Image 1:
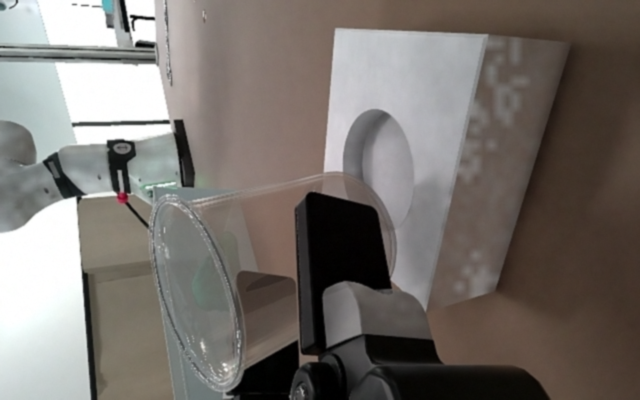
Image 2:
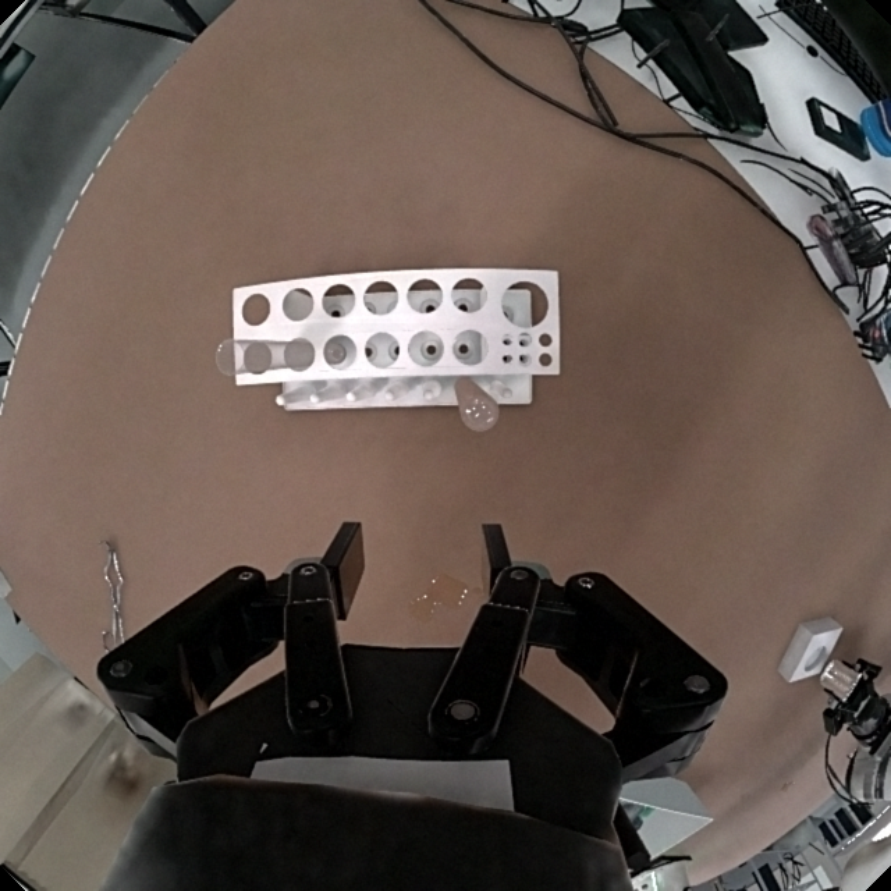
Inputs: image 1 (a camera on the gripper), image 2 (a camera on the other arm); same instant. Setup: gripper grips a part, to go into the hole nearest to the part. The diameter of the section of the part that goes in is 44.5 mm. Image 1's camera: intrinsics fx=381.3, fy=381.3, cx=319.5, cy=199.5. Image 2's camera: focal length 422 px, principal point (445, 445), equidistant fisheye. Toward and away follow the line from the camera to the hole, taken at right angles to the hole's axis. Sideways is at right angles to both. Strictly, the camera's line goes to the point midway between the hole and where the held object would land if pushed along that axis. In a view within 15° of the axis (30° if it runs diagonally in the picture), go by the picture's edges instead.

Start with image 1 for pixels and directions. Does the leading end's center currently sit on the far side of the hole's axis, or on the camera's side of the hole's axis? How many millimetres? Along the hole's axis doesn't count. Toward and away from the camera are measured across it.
Camera's side, 12.3 mm
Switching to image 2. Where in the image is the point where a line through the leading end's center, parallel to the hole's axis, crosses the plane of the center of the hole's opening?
(819, 663)
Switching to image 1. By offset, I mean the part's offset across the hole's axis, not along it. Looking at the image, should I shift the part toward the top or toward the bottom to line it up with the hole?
Shift it toward the top of the image.
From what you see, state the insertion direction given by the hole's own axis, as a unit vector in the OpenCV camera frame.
[0.90, -0.12, 0.43]
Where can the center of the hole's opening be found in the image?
(373, 172)
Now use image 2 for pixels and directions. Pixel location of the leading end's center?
(826, 670)
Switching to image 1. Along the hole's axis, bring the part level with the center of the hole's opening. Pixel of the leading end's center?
(399, 224)
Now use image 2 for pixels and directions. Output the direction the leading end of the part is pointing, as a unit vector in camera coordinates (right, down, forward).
[-0.27, -0.21, 0.94]
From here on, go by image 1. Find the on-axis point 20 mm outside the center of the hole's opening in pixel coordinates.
(328, 177)
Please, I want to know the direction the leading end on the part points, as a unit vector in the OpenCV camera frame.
[0.74, -0.20, 0.64]
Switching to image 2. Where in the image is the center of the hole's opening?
(815, 659)
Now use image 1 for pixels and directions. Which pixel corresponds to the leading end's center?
(350, 233)
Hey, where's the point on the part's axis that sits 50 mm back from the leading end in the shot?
(218, 282)
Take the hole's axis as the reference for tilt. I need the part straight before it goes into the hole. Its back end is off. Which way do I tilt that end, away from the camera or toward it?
Away from the camera.
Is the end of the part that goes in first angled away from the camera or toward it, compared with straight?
away
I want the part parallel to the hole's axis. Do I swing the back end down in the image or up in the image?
Up
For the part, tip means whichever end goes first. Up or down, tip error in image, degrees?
Up 6°
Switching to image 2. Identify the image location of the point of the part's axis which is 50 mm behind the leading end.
(848, 685)
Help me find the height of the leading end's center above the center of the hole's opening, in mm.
21.2 mm
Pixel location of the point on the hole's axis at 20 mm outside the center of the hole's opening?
(822, 666)
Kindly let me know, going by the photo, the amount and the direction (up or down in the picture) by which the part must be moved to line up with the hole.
Up, 0.8 mm
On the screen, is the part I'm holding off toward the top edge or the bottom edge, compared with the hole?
bottom
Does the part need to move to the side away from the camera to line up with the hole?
No
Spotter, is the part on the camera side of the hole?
No
